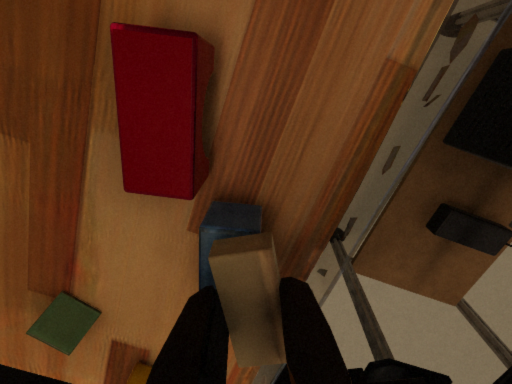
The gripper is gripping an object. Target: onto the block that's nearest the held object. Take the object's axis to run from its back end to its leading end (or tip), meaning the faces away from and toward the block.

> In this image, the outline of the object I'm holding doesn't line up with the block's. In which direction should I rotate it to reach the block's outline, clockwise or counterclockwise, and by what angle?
Clockwise, 16°.
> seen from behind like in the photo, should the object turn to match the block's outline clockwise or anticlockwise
clockwise
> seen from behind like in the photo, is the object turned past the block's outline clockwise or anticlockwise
anticlockwise
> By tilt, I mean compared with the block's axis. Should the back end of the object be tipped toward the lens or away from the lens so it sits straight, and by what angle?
Away from the lens, 4°
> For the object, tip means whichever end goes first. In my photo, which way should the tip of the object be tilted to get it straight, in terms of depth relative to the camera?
Toward the camera
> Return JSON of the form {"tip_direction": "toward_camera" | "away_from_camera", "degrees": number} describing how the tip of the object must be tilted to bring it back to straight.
{"tip_direction": "toward_camera", "degrees": 4}
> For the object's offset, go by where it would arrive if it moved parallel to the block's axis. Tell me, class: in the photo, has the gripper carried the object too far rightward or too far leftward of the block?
It has carried it too far rightward.
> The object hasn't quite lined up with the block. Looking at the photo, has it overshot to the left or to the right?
It has overshot to the right.
